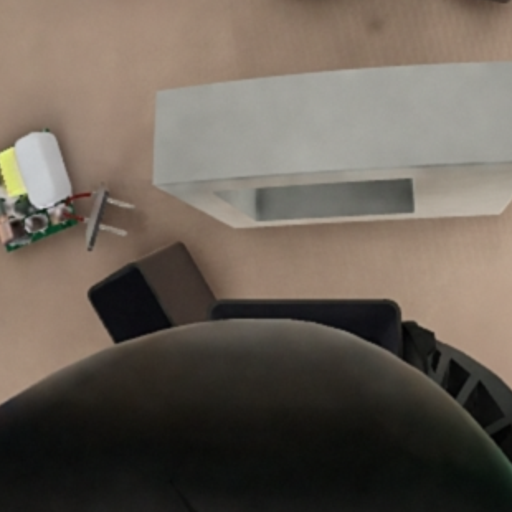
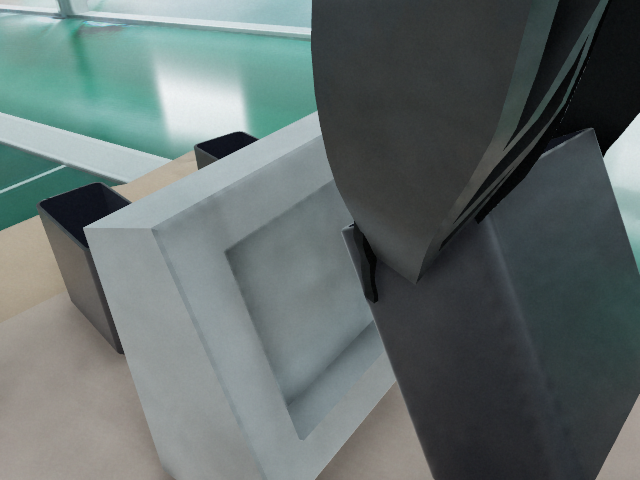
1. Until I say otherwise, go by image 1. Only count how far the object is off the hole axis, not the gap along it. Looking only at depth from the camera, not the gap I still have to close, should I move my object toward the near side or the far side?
Toward the far side.
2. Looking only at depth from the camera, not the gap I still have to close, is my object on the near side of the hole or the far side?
It's on the near side.
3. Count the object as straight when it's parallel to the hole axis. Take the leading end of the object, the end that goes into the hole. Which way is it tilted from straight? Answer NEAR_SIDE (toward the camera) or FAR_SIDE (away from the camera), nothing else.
FAR_SIDE
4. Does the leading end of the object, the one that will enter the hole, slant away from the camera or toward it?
away
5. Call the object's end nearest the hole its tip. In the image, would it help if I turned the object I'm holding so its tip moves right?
No
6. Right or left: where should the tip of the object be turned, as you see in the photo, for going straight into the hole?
left
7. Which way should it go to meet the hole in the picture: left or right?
Right
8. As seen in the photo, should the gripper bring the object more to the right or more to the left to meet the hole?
It should bring it more to the right.
